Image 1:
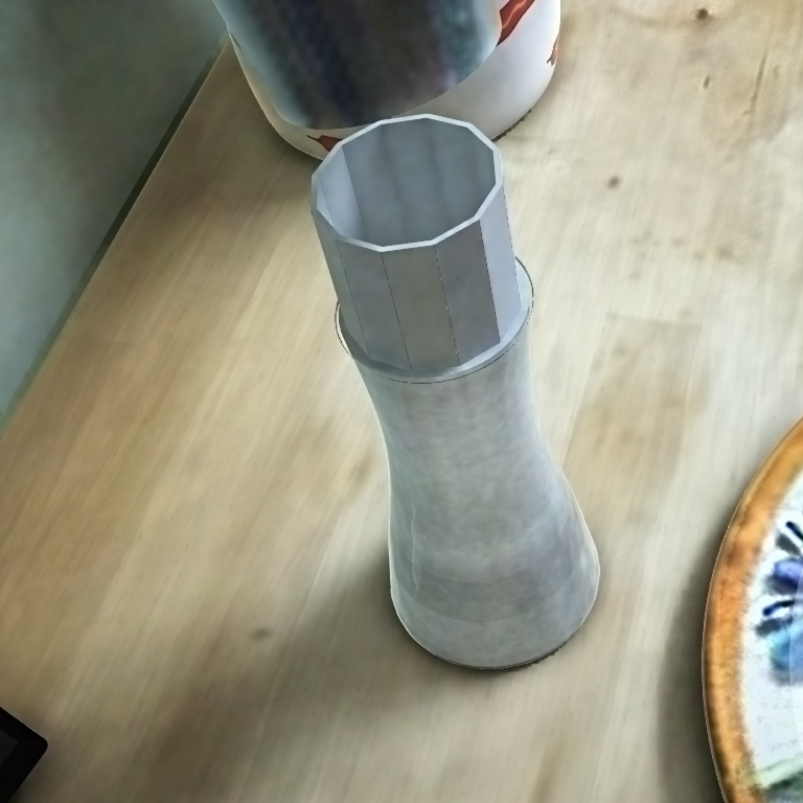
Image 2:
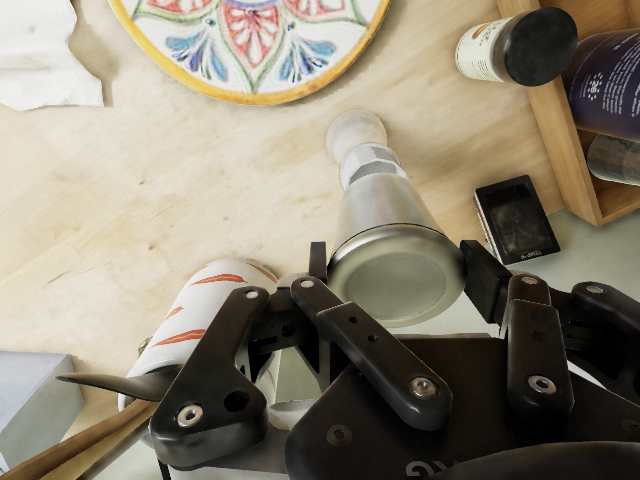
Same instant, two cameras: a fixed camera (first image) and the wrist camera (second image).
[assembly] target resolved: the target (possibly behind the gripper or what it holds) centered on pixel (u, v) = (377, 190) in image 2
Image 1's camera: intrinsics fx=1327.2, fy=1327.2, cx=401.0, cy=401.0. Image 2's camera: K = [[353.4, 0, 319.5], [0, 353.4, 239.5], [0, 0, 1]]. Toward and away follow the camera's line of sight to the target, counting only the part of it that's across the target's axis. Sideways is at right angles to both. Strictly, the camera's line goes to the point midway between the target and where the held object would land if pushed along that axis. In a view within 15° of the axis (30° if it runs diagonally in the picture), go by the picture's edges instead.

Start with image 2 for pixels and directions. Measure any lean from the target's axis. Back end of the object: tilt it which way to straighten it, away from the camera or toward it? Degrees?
Toward the camera, 13°

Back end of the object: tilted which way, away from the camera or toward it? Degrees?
Away from the camera, 13°

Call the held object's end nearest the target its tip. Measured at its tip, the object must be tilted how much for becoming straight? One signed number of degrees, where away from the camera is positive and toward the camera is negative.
+13°

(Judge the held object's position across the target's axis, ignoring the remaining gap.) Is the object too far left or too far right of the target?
left

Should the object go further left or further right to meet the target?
right

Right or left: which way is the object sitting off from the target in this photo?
left

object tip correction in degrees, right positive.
-6

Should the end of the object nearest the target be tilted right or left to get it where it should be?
left
